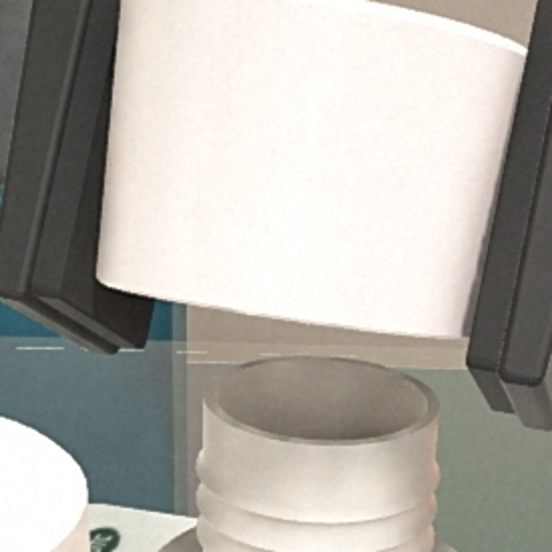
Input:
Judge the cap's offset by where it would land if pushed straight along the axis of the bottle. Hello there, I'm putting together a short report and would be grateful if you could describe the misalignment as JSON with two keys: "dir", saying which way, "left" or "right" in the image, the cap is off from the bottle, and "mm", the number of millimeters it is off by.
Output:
{"dir": "left", "mm": 2.6}
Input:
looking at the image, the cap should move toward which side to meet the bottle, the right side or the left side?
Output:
the right side
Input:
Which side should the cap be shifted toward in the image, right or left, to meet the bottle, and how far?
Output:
Right, 2.6 mm
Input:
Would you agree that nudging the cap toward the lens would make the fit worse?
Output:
Yes
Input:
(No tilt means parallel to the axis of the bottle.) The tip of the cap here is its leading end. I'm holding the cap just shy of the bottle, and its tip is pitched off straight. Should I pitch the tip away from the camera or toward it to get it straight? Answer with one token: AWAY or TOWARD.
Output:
AWAY
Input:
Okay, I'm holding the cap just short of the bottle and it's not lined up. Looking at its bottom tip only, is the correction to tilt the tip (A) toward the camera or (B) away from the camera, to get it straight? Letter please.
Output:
B
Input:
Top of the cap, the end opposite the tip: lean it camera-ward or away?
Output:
Camera-ward
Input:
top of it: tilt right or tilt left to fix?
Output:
left
